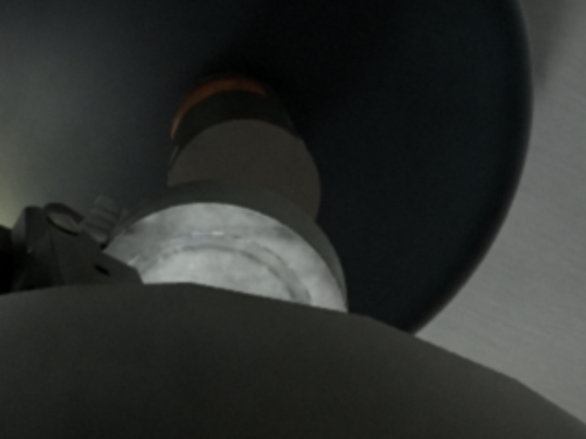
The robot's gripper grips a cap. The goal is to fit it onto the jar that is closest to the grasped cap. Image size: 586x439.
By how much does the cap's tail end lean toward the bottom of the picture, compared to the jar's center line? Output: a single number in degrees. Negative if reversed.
2
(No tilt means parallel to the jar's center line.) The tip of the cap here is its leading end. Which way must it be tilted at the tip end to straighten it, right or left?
left
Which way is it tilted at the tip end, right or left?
right
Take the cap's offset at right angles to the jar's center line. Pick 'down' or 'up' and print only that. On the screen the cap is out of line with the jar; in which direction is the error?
up
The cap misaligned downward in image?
No
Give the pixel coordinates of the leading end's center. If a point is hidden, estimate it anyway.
[217, 300]
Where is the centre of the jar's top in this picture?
[243, 195]
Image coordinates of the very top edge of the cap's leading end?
[219, 178]
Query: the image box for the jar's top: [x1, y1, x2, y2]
[166, 119, 320, 267]
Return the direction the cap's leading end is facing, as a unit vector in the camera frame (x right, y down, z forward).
[0.15, -0.28, 0.95]
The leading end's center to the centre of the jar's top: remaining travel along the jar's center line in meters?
0.1006 m
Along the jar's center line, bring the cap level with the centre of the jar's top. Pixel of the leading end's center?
[209, 157]
